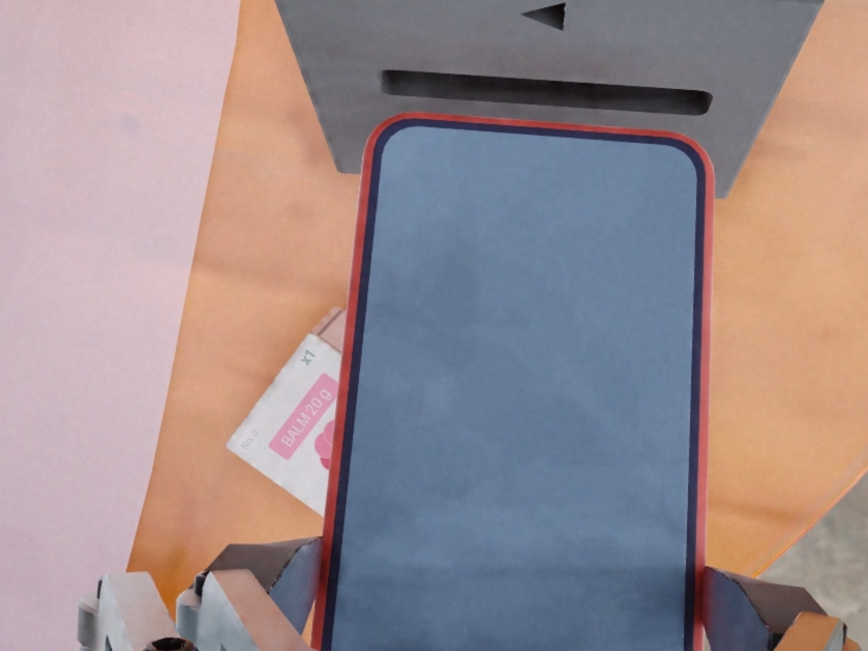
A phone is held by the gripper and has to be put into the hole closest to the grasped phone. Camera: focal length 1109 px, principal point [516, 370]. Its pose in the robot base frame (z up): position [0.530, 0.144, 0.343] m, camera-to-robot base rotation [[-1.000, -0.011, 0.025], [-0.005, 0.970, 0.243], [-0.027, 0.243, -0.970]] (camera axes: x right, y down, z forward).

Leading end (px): [541, 128]
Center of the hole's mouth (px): [544, 92]
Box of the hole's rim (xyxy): [375, 68, 715, 116]
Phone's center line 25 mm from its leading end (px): [534, 232]
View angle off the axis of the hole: 62.4°
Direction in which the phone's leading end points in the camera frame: [0.07, -0.97, 0.24]
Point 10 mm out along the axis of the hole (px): [541, 131]
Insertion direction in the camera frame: [0.07, -0.97, 0.23]
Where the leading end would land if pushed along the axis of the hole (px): [545, 69]

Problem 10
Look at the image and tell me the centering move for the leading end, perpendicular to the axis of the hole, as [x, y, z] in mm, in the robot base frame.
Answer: [0.3, 5.2, -9.9]

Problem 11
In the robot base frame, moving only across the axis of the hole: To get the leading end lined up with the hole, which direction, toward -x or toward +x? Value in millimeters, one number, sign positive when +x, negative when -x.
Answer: 0

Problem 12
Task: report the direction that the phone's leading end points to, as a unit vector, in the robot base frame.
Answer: [-0.05, -0.88, -0.47]

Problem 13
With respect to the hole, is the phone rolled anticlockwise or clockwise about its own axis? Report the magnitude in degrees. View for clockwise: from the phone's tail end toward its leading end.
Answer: 1.5° clockwise

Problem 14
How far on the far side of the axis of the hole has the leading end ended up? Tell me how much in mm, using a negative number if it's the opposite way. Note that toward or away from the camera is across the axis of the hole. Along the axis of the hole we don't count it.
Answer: -11
